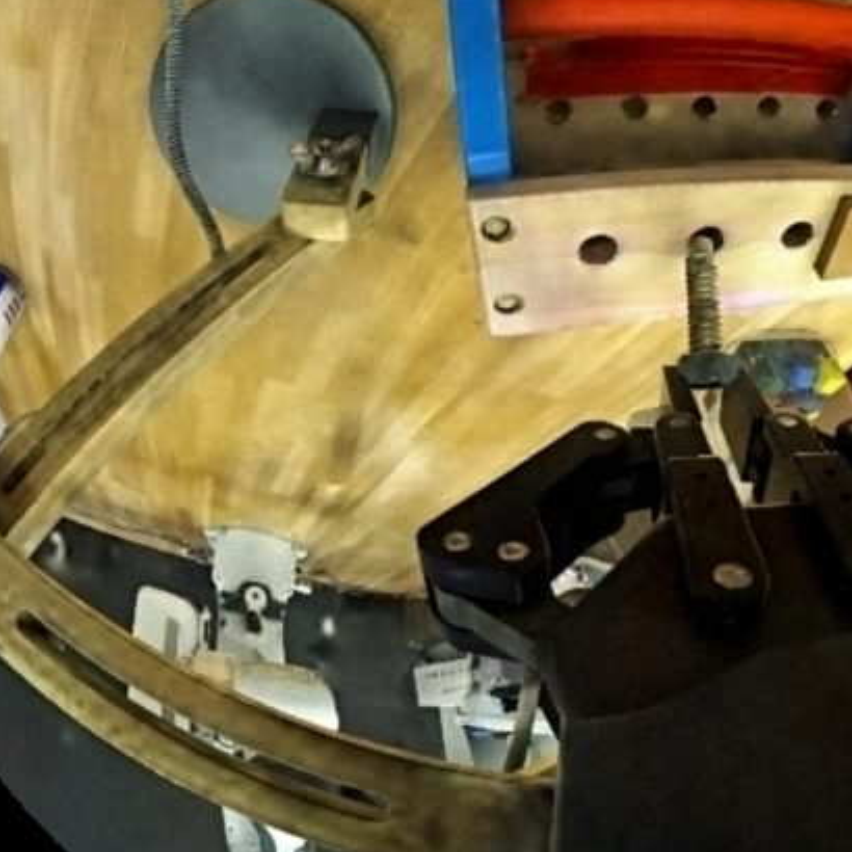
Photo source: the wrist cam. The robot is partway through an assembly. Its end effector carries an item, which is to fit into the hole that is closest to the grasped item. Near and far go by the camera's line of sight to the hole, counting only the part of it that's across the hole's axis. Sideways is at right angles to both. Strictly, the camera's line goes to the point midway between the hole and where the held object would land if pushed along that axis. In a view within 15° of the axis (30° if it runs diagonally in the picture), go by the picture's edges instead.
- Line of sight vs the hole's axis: 47°
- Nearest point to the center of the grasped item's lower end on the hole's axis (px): (712, 255)
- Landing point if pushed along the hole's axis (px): (693, 226)
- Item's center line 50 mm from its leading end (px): (706, 383)
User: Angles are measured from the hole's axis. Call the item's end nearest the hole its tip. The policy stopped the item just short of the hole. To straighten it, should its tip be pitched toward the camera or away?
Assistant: Its tip should be pitched away from the camera.
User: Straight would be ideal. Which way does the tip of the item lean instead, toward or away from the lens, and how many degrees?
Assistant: Toward the lens, 17°
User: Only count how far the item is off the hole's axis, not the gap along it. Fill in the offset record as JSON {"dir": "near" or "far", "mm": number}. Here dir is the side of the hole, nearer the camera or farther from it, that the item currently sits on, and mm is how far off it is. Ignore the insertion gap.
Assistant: {"dir": "near", "mm": 10}
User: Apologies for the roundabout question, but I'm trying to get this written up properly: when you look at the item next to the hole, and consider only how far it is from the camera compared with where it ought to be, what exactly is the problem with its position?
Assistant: It's too close to the camera
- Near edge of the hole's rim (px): (700, 229)
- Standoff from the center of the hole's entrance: 8 mm
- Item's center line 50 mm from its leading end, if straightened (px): (751, 354)
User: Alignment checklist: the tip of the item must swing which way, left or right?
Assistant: left
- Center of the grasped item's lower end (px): (700, 240)
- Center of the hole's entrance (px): (705, 241)
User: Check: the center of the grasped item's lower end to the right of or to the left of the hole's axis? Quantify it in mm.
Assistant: Left, 2 mm
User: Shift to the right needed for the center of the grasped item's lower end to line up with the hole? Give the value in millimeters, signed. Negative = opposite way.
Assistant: +2
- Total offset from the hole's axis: 10 mm
